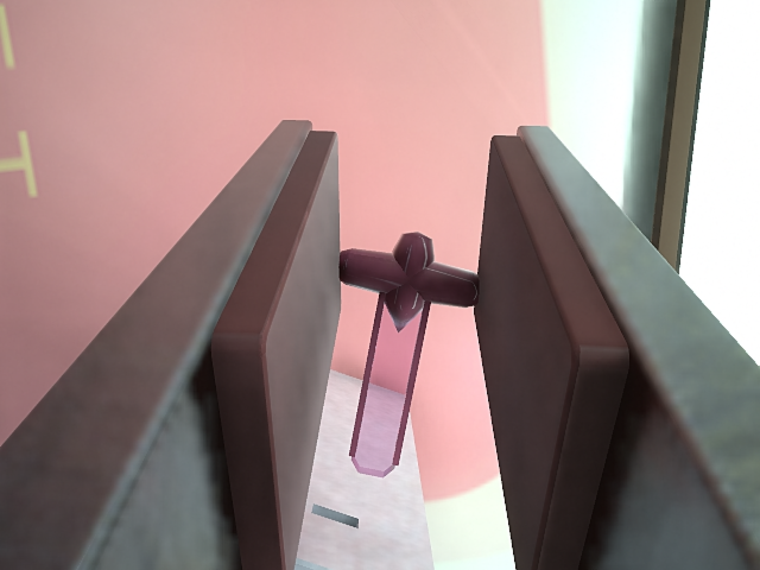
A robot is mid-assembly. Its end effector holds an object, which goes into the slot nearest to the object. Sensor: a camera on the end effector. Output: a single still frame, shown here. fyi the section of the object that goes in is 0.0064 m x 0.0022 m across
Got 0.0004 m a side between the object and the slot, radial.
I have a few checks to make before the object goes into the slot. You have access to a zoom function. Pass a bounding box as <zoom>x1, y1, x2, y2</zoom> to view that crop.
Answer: <zoom>200, 180, 590, 570</zoom>
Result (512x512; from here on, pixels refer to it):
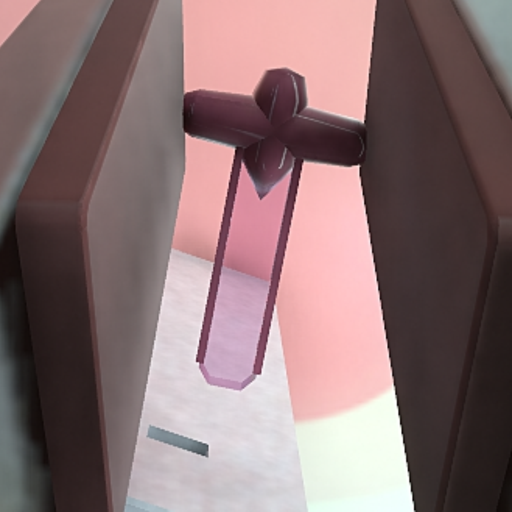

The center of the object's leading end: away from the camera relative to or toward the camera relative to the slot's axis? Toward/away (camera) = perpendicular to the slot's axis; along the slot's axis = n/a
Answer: toward

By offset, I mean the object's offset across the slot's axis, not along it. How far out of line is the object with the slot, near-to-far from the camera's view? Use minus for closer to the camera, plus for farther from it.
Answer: -9.8 mm

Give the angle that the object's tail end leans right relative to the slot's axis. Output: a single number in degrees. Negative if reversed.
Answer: -9

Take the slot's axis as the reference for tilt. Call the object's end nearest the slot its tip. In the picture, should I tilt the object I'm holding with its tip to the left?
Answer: Yes

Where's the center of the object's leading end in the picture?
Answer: (225, 383)

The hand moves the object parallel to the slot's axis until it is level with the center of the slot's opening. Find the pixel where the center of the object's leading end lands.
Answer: (183, 494)

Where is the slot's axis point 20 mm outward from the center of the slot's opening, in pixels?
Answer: (238, 276)

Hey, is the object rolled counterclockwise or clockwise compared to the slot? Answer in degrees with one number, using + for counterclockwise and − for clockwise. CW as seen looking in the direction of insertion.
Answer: -4

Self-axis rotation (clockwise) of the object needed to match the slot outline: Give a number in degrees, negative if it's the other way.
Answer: -4

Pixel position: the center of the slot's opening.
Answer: (178, 440)

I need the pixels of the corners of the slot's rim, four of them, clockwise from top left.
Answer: (149, 424), (208, 444), (208, 457), (146, 437)

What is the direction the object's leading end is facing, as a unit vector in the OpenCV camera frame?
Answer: [-0.18, 0.97, 0.14]

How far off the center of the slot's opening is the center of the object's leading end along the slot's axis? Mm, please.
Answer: 12.3 mm

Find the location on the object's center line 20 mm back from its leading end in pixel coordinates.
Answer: (263, 185)
